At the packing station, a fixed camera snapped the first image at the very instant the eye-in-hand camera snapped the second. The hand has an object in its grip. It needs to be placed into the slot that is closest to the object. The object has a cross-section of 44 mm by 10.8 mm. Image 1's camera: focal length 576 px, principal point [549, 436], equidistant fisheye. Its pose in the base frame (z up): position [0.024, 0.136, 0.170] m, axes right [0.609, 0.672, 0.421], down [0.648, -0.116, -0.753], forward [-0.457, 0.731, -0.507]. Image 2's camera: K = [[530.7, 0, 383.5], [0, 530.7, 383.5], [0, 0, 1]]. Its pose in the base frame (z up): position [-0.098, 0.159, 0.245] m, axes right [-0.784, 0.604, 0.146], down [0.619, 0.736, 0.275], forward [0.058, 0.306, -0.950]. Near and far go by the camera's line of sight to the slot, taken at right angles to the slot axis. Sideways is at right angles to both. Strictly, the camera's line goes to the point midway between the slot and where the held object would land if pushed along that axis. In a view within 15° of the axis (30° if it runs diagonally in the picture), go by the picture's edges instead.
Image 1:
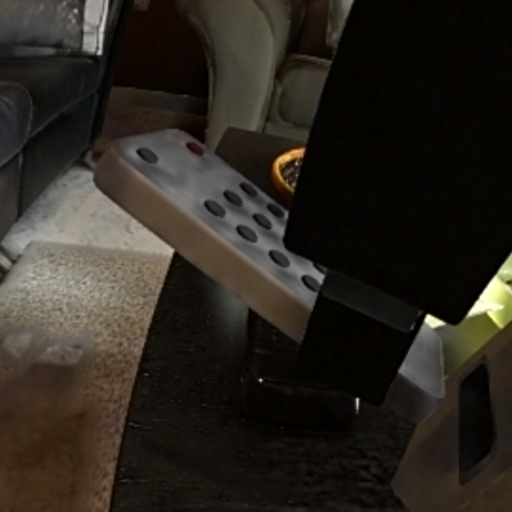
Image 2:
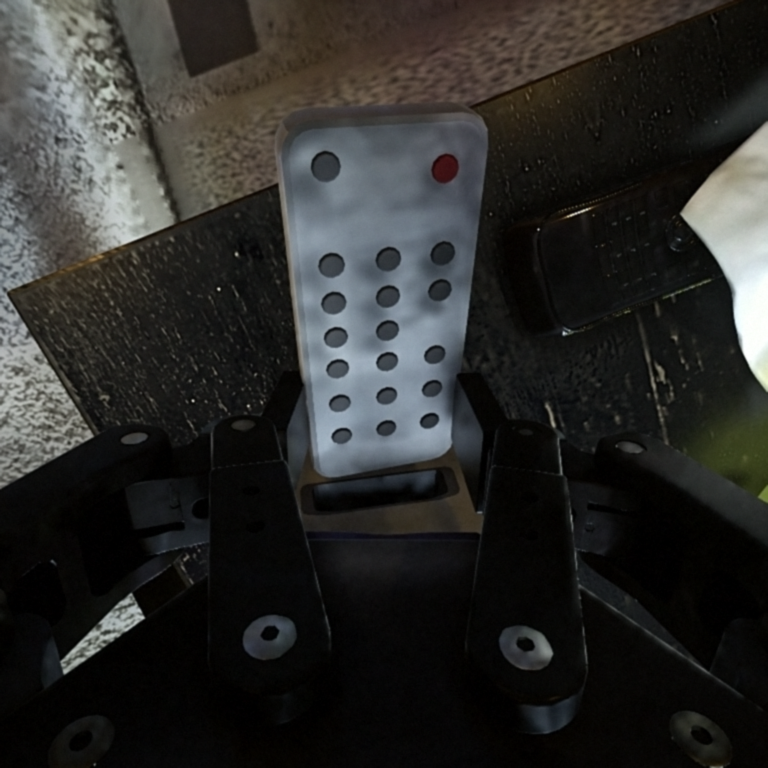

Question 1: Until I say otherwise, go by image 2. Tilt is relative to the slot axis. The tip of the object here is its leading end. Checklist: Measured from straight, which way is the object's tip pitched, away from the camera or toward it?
The tip is pitched 2° toward the camera.
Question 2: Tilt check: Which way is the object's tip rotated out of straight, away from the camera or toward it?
The tip is rotated 2° toward the camera.
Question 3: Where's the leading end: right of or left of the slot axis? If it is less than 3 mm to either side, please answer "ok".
ok
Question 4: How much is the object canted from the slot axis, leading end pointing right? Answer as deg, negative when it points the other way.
0
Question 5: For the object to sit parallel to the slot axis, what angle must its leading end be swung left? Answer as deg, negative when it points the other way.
0
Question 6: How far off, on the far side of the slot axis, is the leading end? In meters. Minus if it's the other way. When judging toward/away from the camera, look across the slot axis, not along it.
+0.0005
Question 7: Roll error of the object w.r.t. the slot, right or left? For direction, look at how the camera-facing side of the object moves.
right
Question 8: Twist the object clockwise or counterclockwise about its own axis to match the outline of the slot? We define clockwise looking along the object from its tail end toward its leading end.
clockwise
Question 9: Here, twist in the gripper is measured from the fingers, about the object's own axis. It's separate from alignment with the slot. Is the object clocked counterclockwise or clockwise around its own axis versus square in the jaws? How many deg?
14° counterclockwise
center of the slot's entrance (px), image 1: [475, 411]
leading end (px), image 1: [434, 379]
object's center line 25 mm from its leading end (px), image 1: [360, 322]
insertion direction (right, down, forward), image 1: [0.65, 0.55, 0.52]
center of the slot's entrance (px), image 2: [380, 490]
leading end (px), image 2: [381, 459]
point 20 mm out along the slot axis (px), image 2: [380, 449]
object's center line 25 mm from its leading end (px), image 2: [382, 398]
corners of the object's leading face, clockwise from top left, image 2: [319, 459], [434, 438], [444, 459], [324, 481]
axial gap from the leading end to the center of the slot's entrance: 0.0150 m
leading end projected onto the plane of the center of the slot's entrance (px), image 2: [381, 489]
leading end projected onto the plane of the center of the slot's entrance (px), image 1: [474, 411]
